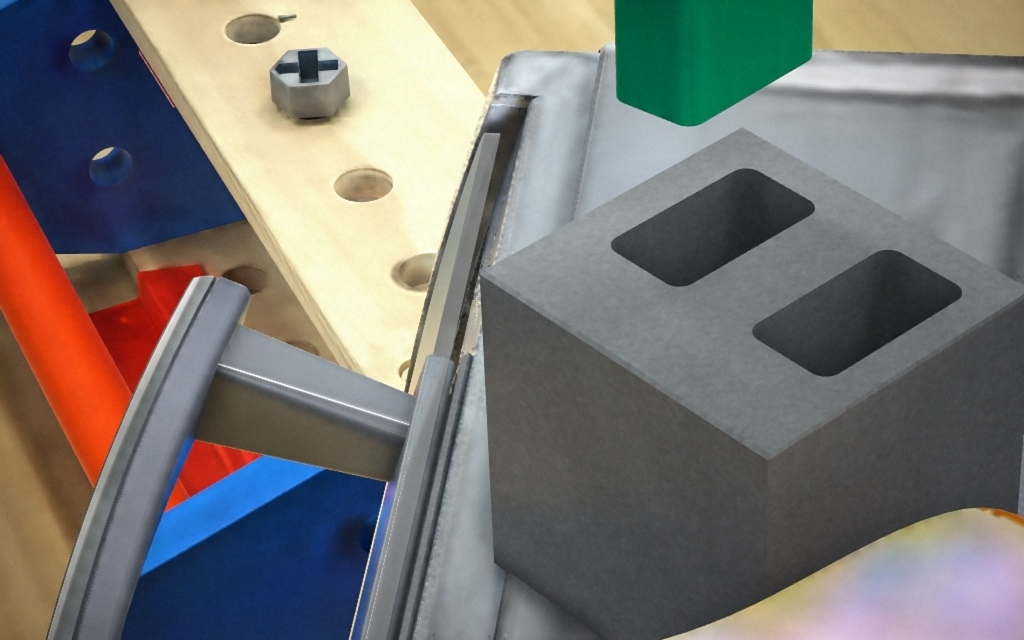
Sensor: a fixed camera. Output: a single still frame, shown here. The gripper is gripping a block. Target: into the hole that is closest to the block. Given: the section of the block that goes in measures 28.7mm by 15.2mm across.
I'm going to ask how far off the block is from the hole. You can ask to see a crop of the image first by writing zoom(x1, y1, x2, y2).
zoom(500, 30, 940, 470)
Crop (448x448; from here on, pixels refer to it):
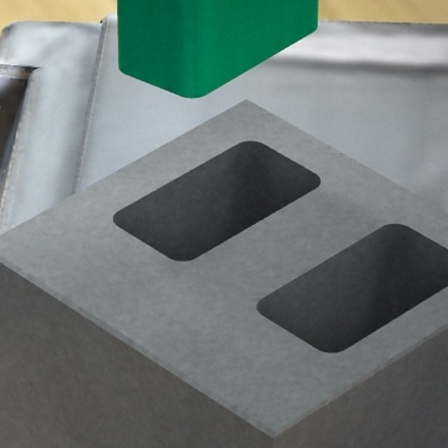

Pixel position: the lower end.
(218, 48)

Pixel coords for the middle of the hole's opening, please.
(217, 199)

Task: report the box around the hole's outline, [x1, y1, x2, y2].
[104, 136, 328, 266]

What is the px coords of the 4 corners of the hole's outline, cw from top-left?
(104, 218), (250, 136), (328, 181), (182, 266)

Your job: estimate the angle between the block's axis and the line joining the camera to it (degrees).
62°

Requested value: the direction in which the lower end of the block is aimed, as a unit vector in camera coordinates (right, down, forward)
[0.03, 0.85, 0.53]

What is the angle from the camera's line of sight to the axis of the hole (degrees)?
54°

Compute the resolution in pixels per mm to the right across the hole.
6.9

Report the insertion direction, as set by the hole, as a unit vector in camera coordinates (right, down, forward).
[0.03, 0.80, 0.60]

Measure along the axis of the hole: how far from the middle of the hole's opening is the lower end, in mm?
26.1 mm

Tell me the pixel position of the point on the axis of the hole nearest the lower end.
(217, 48)

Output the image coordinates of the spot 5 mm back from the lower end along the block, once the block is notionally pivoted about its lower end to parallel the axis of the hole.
(219, 18)

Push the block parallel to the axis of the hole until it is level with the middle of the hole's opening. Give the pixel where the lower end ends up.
(218, 199)

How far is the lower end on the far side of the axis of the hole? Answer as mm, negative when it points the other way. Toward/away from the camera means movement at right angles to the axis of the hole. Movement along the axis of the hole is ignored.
0.0

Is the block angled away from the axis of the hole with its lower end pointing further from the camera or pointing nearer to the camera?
nearer

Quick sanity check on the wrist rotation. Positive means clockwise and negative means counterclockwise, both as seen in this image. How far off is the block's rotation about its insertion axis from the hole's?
-6°

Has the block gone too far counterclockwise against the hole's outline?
Yes
